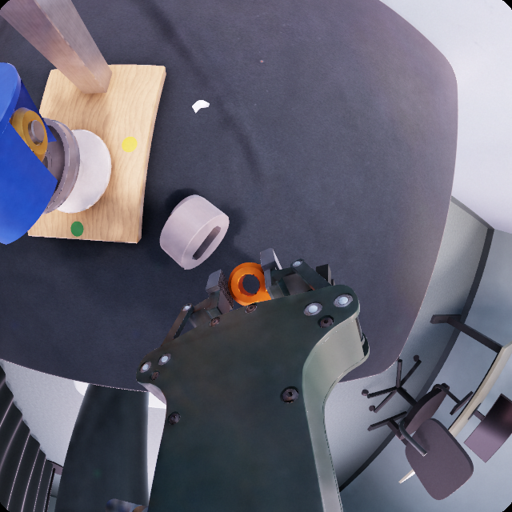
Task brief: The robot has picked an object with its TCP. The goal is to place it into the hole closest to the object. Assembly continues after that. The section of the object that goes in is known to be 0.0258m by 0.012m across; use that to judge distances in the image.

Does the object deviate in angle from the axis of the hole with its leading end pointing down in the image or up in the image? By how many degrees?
down, 1°
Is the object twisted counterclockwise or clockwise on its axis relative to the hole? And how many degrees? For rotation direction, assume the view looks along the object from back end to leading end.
counterclockwise, 3°
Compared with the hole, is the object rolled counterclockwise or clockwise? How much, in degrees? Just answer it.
counterclockwise, 3°
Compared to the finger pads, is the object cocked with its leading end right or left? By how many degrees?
left, 30°
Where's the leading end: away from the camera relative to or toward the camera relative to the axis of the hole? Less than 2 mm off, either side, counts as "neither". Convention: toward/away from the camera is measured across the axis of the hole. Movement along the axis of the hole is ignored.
toward
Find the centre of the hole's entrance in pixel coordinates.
[206, 243]
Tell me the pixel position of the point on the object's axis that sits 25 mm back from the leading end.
[266, 296]
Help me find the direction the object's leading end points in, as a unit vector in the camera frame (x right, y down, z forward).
[-0.78, -0.60, 0.16]
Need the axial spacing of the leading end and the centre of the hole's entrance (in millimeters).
26.5 mm
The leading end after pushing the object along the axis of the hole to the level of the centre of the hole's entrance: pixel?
[202, 244]
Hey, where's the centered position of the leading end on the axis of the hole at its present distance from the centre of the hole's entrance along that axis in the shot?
[237, 268]
